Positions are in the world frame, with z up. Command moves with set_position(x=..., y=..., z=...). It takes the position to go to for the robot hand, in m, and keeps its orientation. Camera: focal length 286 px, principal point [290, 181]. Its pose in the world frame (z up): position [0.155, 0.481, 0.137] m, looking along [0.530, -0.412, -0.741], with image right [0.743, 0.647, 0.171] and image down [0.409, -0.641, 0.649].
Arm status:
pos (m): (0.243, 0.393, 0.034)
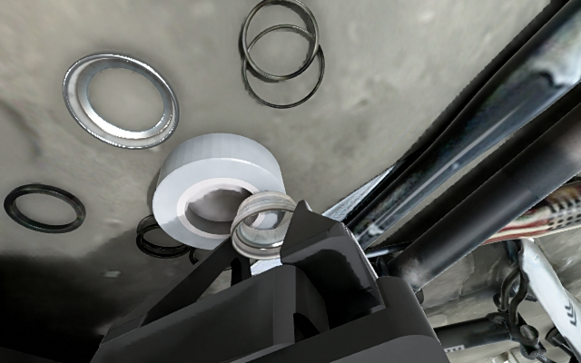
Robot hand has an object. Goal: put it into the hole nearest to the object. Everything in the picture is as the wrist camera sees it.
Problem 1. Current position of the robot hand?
(0.243, 0.393, 0.034)
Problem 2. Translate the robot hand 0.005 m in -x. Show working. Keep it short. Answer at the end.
Now at (0.243, 0.393, 0.034)
Move by (-0.005, 0.000, 0.000)
x: 0.243 - 0.005 = 0.238
y: 0.393 + 0.000 = 0.393
z: 0.034 + 0.000 = 0.034
Answer: set_position(x=0.238, y=0.393, z=0.034)
